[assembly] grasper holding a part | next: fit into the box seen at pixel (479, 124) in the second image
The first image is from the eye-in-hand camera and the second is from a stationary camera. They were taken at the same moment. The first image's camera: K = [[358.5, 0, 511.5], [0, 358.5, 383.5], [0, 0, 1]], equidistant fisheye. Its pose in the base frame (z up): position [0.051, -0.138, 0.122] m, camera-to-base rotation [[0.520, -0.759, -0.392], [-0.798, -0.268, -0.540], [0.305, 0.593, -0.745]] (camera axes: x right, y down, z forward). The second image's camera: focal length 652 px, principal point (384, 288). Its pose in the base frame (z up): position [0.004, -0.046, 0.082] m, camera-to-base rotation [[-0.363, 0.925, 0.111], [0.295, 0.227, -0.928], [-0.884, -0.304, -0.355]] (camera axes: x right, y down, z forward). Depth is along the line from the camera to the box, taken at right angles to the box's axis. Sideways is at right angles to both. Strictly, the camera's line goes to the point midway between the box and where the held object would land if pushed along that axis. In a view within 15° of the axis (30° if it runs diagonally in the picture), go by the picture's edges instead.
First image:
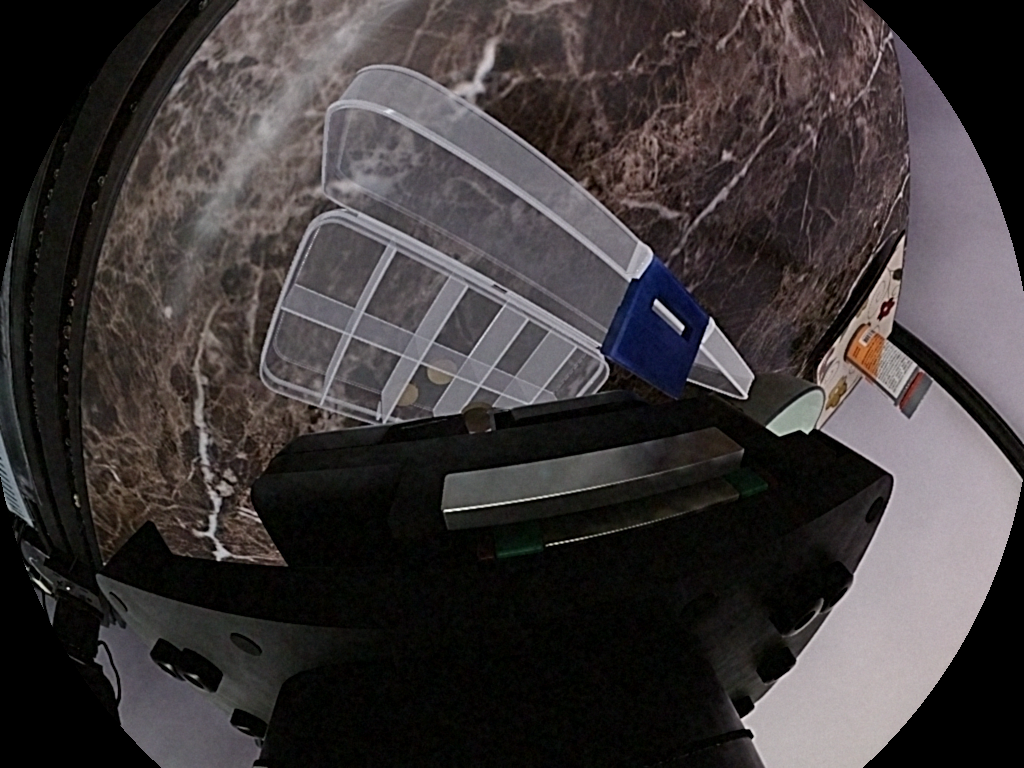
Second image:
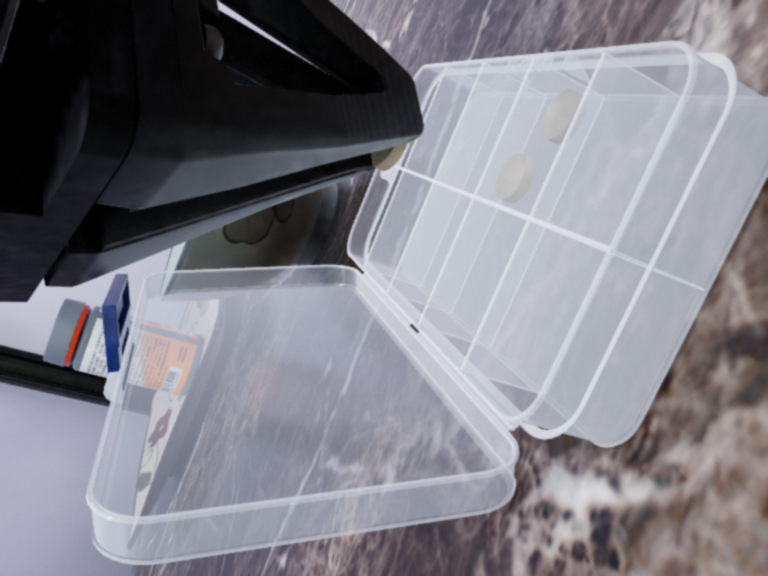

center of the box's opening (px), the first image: (430, 406)
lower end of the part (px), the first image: (477, 411)
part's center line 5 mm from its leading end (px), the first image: (478, 421)
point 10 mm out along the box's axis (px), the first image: (434, 424)
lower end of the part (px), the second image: (398, 151)
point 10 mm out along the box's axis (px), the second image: (441, 107)
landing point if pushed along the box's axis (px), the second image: (442, 170)
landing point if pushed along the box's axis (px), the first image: (469, 390)

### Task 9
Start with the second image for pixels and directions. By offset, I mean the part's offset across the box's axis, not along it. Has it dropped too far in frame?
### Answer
Yes

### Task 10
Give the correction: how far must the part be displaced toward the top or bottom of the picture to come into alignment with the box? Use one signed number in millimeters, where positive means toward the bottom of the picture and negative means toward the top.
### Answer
-13.0 mm

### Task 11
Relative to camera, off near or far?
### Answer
Far

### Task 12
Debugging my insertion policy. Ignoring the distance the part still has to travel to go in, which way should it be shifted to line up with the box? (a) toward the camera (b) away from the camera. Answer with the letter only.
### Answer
a

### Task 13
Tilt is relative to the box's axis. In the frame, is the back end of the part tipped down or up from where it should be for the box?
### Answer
up

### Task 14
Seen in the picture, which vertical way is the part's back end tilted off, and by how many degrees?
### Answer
Up, 7°

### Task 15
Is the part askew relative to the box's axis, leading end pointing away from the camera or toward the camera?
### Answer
away
